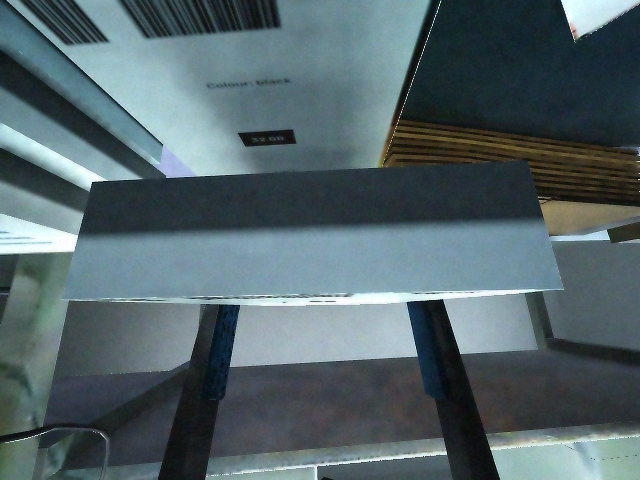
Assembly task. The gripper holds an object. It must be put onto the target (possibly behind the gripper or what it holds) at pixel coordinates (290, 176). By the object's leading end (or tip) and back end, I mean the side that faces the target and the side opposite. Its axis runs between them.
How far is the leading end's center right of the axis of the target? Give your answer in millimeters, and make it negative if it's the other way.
14.4
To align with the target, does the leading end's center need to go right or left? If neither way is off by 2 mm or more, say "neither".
left
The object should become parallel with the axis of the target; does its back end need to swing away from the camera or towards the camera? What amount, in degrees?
away, 1 degree
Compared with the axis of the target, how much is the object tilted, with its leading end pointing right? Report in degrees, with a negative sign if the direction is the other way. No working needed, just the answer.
1
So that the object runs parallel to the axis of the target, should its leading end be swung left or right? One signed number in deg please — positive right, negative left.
-1
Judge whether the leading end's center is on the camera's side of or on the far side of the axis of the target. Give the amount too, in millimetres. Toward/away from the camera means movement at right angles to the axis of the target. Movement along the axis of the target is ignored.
far side, 11.8 mm
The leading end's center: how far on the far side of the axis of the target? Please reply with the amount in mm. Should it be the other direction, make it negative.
11.8
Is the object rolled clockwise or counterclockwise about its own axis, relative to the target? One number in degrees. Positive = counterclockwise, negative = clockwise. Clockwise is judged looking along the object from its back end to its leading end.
0
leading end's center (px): (321, 253)
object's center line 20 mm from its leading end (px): (321, 294)
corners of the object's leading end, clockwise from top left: (90, 181), (529, 159), (381, 272), (272, 275)
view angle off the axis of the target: 61 degrees
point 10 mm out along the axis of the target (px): (290, 195)
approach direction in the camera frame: [-0.04, -0.97, 0.25]
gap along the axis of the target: 36.2 mm
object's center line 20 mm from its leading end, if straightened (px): (322, 294)
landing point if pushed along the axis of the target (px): (318, 187)
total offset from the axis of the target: 18.6 mm
